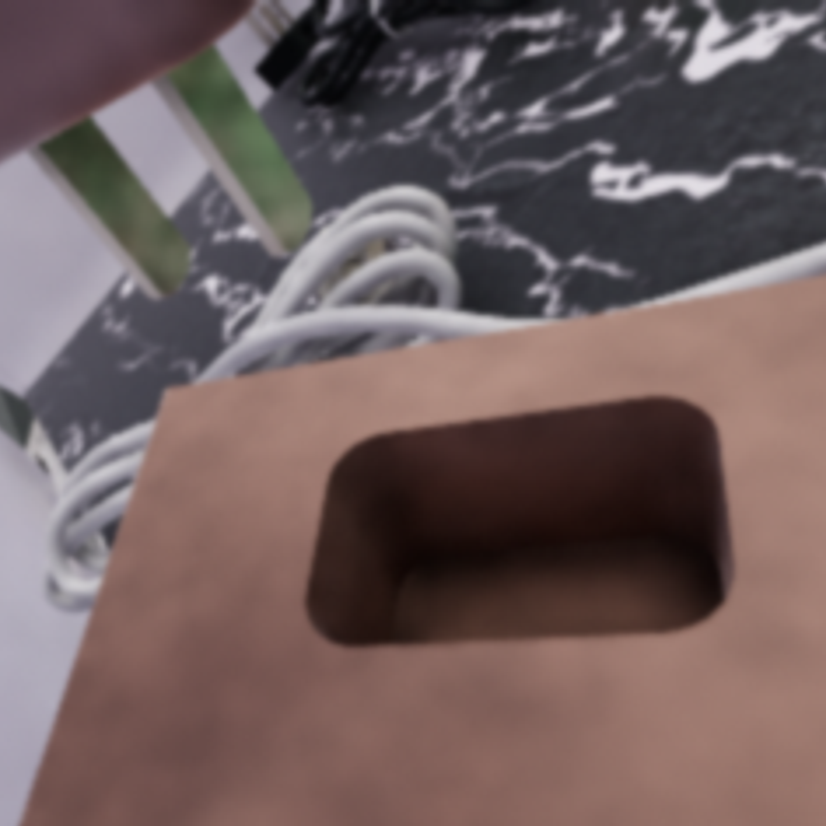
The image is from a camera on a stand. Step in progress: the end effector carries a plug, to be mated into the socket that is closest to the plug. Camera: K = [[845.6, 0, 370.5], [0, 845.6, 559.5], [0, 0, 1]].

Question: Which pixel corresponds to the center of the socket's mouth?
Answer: (504, 518)
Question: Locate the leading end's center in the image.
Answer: (236, 262)
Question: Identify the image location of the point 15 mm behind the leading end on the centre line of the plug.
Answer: (104, 82)
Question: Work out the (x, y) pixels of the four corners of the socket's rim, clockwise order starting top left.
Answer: (335, 439), (713, 387), (742, 629), (295, 649)
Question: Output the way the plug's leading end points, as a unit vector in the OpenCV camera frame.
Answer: [0.49, 0.58, 0.66]
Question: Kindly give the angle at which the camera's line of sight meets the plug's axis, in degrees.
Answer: 69
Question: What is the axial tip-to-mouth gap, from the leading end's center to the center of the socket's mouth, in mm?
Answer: 34.7
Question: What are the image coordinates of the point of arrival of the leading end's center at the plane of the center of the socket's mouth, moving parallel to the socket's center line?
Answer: (379, 514)
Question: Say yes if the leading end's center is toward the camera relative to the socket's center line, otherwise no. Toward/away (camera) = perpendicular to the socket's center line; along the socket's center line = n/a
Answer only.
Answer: No
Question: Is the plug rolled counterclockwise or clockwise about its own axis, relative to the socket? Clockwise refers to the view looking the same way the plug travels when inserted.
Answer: Clockwise
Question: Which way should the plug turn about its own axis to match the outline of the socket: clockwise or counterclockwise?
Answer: Counterclockwise
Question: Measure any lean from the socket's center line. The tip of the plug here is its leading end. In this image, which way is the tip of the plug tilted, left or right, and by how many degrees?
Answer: Right, 7 degrees
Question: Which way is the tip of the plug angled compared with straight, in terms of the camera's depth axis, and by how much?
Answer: Toward the camera, 9°
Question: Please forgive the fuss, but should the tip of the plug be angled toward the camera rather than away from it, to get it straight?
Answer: No
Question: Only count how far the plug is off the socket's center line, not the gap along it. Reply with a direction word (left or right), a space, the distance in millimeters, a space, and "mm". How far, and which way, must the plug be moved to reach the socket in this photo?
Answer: right 11.9 mm
